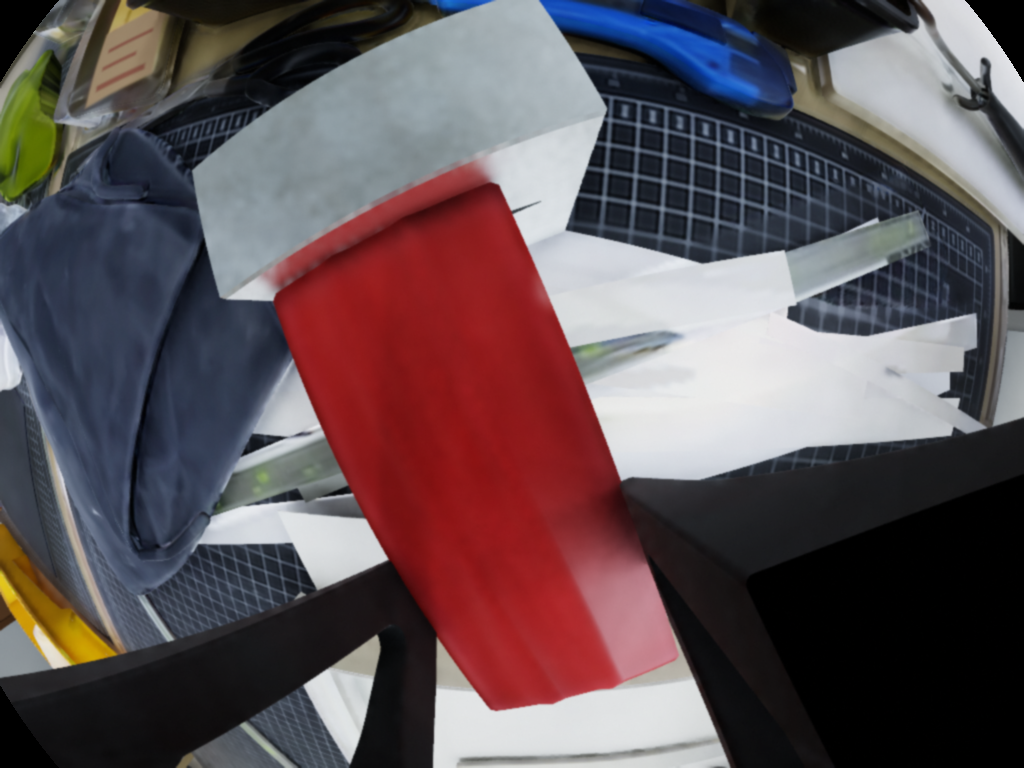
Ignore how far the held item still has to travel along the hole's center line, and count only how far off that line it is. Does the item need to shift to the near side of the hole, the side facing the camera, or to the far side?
far
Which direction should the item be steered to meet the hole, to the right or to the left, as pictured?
It should be steered to the right.
